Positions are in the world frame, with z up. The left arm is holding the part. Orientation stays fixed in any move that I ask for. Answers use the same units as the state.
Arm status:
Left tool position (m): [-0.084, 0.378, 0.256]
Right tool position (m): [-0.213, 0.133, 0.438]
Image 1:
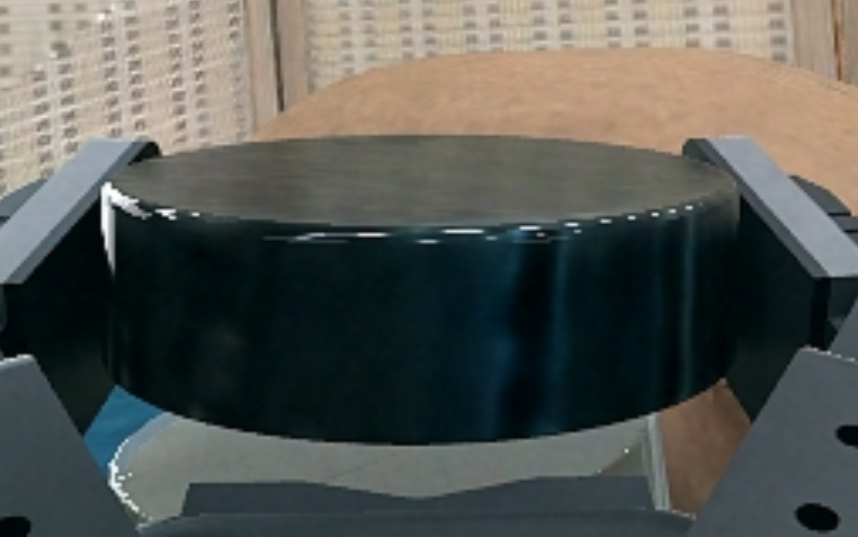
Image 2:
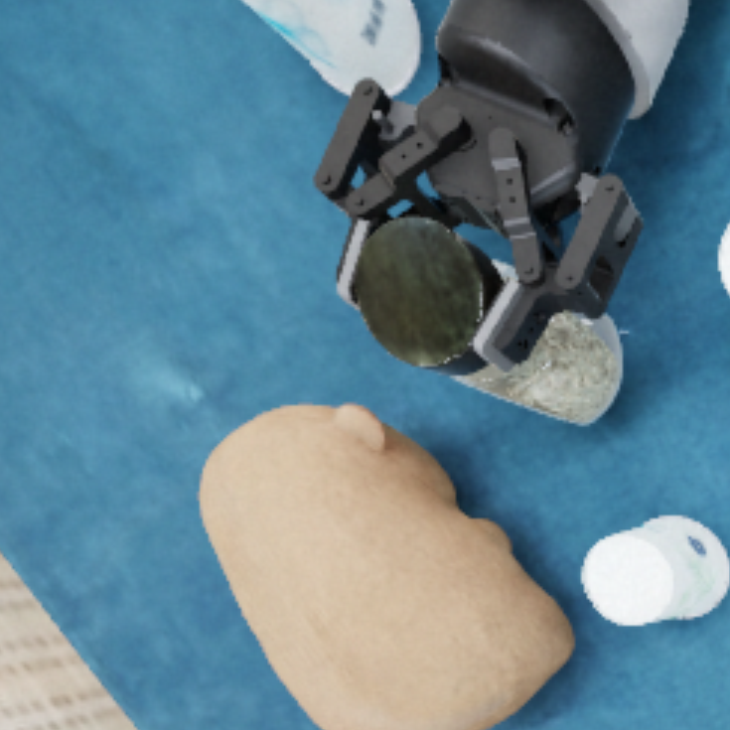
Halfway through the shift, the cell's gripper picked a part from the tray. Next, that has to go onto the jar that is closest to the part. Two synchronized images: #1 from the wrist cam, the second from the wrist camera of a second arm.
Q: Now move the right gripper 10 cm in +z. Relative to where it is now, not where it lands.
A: [0.000, 0.000, 0.100]
